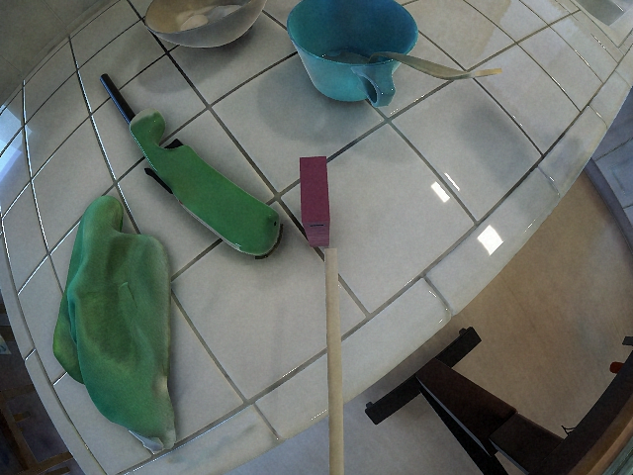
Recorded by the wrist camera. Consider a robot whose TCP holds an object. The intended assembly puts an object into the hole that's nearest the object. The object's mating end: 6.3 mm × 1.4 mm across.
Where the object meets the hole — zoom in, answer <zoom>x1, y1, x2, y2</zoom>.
<zoom>250, 180, 370, 300</zoom>
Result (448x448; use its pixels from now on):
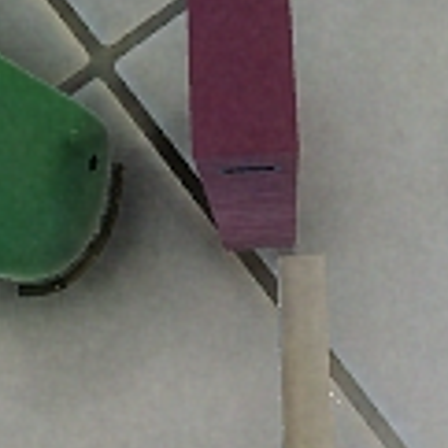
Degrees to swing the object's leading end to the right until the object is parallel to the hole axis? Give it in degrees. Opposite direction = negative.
-1.1
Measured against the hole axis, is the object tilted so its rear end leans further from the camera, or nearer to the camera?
Nearer
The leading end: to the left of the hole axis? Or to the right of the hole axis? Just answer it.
Right
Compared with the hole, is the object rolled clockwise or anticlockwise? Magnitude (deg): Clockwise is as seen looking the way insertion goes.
Unclear from this view: somewhere between 25.0° clockwise and 11.0° anticlockwise. I'd look again from closer, or from another side.
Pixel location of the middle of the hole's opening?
(249, 169)
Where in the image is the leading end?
(300, 257)
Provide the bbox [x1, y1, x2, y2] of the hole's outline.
[222, 166, 275, 172]
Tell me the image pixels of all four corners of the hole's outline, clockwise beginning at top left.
(222, 169), (275, 166), (275, 170), (223, 172)
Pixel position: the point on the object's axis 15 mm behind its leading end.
(304, 364)
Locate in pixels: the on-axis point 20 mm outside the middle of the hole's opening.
(256, 318)
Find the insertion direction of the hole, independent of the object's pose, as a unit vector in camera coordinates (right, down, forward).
[-0.05, -0.98, 0.19]
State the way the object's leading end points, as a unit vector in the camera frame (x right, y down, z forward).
[-0.02, -0.90, 0.44]
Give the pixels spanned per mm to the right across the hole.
7.4
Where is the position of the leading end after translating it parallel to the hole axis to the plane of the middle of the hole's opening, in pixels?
(295, 168)
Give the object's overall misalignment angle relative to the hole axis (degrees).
15.6°
